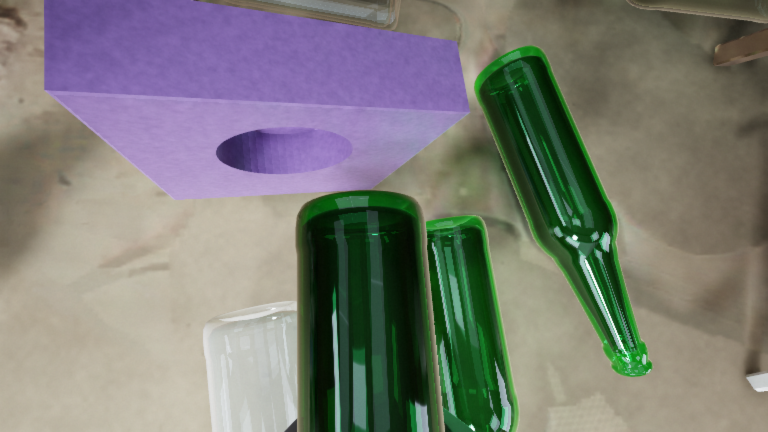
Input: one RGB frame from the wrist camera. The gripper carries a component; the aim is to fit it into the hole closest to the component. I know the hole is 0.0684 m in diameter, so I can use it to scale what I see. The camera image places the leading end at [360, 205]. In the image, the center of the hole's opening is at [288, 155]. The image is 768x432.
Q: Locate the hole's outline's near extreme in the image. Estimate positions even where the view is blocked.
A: [277, 127]

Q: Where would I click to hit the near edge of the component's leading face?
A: [365, 187]

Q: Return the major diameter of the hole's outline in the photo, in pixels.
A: 137 px

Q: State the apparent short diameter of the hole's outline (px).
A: 47 px

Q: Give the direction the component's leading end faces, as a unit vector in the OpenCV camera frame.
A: [-0.07, -0.97, 0.23]

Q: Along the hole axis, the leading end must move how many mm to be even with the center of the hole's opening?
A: 32 mm

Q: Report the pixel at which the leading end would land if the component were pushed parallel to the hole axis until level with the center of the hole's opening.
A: [352, 147]

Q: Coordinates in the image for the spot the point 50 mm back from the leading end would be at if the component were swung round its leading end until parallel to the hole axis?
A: [373, 302]

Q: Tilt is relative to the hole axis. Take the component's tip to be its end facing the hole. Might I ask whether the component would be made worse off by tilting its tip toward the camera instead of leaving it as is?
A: No
